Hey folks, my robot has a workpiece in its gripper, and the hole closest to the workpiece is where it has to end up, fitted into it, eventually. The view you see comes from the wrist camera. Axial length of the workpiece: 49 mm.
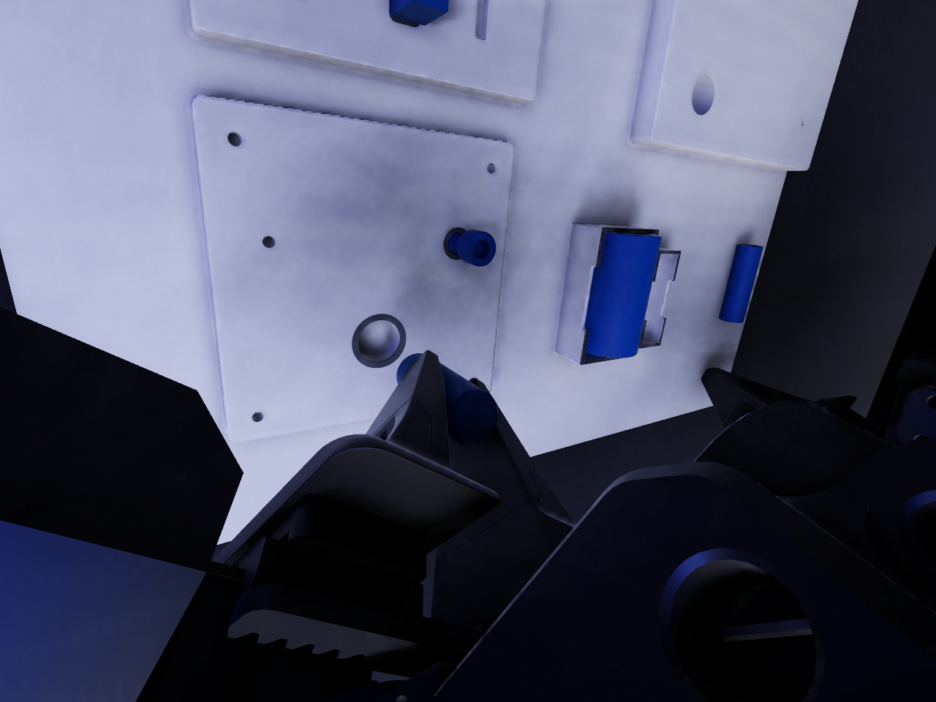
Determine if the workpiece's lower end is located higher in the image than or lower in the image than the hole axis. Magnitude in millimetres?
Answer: 8 mm lower
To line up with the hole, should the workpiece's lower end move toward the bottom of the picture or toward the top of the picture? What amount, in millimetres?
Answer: 8 mm up
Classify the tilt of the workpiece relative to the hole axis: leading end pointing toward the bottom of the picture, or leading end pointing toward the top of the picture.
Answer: down
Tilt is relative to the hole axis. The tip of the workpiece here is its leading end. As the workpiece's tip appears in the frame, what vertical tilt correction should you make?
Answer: Tip tilted up
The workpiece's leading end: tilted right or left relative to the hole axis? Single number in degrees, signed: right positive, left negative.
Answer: 6
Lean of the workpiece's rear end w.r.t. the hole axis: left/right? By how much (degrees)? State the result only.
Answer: 6 degrees left
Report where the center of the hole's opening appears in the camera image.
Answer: (379, 341)
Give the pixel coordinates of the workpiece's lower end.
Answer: (417, 374)
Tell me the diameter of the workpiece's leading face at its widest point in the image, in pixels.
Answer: 44
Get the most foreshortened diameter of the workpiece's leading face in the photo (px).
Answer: 40
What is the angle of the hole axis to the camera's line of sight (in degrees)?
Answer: 27
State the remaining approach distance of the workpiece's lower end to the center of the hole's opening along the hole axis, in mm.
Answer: 19 mm
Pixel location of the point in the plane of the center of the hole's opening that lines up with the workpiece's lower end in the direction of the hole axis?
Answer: (397, 357)
